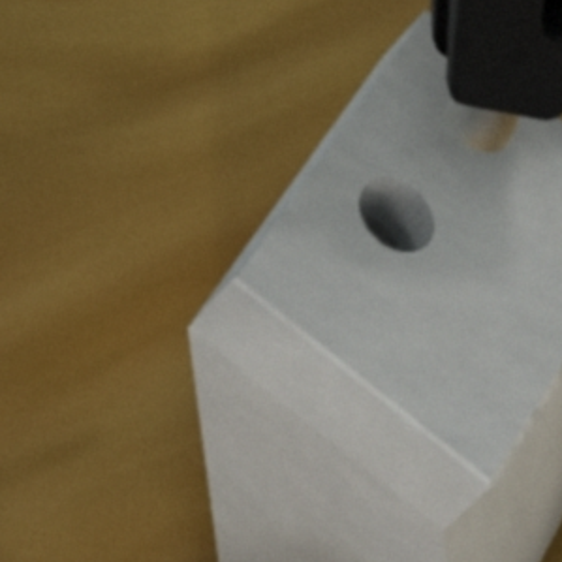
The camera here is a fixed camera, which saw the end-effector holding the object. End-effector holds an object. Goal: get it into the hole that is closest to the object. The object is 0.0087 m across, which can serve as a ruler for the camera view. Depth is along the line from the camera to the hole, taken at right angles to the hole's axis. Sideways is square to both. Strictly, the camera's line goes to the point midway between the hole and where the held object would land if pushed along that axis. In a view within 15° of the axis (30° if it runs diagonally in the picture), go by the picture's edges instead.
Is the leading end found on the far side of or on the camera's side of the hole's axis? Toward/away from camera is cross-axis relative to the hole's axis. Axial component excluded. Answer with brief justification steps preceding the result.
Leading end at (476, 127), hole at (396, 214)
Gap along the axis ≈ 13.1 mm
Pushed straight in, it lands at (425, 180)
Its miss has a component of 44.8 px away from the camera
Scale that way ≈ 5.86 px/mm
Offset = 44.8 / 5.86 = 7.6 mm
Answer: Far side
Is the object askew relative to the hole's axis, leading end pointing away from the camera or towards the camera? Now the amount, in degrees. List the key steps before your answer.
If it were straight, the object would be seen about 45° from end-on
It's seen about 54° from end-on
Its back end leans 54 - 45 = 9° away from the camera, so its leading end points towards the camera
Answer: Towards, 9°
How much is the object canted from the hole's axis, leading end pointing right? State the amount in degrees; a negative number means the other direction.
12
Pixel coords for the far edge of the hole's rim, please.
(418, 192)
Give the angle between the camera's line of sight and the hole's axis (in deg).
43°
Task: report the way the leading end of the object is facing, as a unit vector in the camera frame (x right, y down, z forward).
[-0.41, 0.70, 0.59]
